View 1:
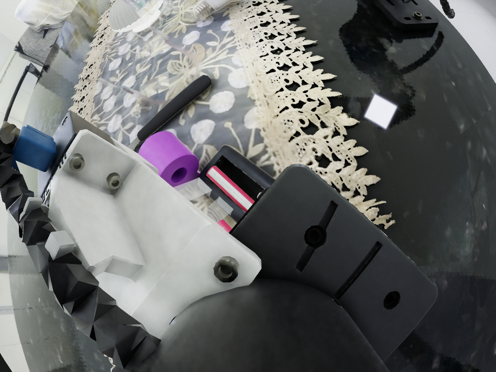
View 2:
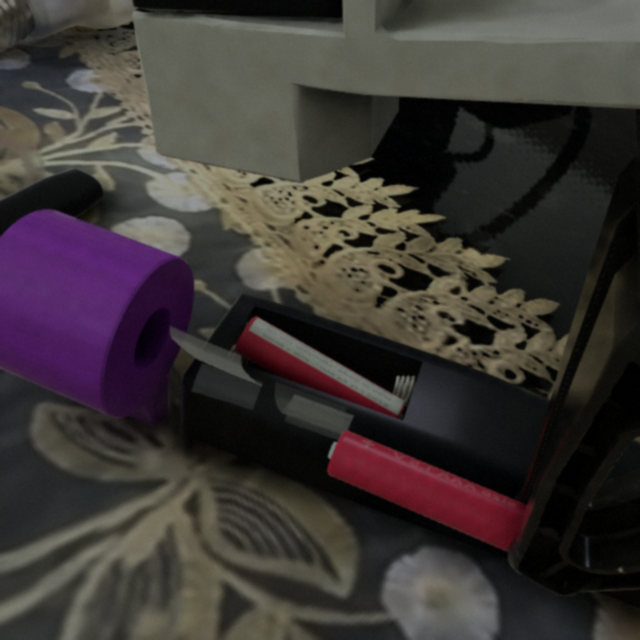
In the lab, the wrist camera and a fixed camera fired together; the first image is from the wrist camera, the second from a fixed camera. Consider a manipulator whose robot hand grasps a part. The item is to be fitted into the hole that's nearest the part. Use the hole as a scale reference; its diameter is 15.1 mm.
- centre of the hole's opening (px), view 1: (179, 175)
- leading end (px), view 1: (217, 223)
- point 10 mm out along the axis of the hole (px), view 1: (186, 183)
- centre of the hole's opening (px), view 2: (152, 338)
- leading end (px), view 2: (331, 449)
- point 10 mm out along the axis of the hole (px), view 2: (191, 354)
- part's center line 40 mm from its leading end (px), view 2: (509, 525)
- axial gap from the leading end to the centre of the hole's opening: 47.0 mm
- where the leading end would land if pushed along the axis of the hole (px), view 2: (141, 371)
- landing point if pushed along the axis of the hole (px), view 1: (179, 181)

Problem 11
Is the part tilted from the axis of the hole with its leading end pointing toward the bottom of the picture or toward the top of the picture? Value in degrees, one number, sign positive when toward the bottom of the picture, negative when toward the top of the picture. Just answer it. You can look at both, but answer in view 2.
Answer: 0

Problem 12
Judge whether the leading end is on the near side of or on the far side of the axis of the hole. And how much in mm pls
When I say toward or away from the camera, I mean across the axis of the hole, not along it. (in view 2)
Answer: far side, 1.8 mm

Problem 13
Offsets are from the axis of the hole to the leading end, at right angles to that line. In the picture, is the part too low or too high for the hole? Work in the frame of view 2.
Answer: It's too low in the picture.

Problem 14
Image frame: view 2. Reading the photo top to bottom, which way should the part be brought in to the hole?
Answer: Toward the top
